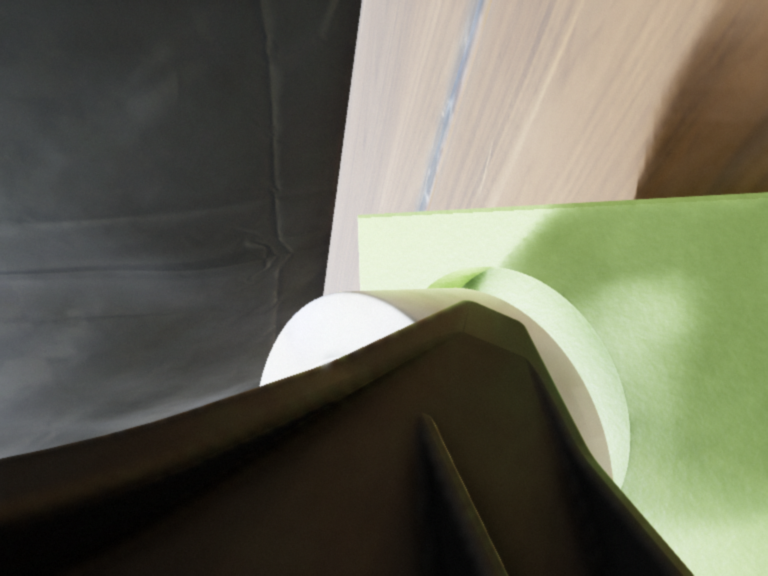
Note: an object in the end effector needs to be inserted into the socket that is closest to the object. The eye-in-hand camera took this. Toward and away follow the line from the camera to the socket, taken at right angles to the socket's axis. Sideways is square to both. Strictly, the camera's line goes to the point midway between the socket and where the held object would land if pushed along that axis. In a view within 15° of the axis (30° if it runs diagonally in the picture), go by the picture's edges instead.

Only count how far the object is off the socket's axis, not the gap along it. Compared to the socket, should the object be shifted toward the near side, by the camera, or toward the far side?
Toward the far side, 6.1 mm.
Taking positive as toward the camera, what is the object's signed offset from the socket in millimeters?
+6.1 mm
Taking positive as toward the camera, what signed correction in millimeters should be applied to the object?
-6.1 mm
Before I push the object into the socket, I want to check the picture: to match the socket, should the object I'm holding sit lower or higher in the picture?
higher
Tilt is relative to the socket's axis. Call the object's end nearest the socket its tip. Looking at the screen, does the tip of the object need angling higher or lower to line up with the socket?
Higher
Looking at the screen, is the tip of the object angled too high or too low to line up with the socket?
Too low
